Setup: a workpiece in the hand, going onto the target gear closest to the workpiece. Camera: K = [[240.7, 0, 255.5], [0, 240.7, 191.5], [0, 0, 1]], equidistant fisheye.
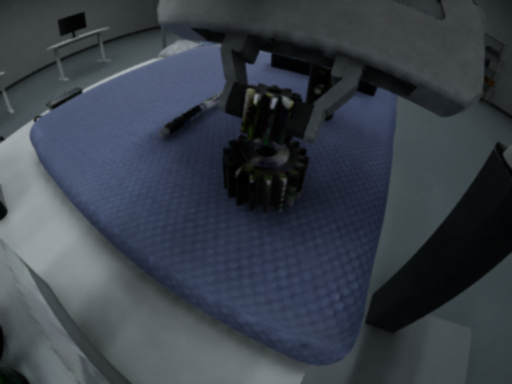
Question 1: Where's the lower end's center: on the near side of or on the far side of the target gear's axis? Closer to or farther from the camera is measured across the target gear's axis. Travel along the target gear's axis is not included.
Far side

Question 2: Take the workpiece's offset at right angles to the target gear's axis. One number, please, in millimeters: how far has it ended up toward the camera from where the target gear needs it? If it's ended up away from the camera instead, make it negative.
-4.0 mm

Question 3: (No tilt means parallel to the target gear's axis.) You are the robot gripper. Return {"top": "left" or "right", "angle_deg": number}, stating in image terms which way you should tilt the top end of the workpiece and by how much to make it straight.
{"top": "left", "angle_deg": 5.9}

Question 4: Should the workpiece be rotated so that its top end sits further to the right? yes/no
no

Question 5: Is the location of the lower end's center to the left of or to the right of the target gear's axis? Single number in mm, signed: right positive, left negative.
-0.5

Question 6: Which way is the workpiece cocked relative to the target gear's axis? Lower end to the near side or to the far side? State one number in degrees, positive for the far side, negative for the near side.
-5.7

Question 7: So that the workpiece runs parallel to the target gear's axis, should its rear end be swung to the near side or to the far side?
Near side

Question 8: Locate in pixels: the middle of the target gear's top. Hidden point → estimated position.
[266, 149]

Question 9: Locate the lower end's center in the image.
[266, 133]

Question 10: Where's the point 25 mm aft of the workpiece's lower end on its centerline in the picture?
[275, 91]

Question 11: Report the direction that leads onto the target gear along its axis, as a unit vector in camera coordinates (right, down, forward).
[-0.04, 0.70, 0.71]

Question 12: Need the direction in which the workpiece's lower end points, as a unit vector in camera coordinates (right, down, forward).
[-0.15, 0.76, 0.63]

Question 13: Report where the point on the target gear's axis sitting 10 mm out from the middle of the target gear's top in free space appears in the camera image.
[267, 134]

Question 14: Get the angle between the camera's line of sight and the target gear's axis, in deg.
55.1°

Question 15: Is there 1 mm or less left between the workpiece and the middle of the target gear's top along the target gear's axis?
No

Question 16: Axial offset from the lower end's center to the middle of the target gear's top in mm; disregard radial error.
8.7 mm

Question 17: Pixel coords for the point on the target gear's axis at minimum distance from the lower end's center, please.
[267, 136]

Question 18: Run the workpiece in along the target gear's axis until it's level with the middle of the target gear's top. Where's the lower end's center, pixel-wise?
[265, 145]

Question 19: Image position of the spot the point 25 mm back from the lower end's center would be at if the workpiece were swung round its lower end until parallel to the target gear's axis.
[269, 91]

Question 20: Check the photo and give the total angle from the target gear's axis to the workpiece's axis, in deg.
8.2°
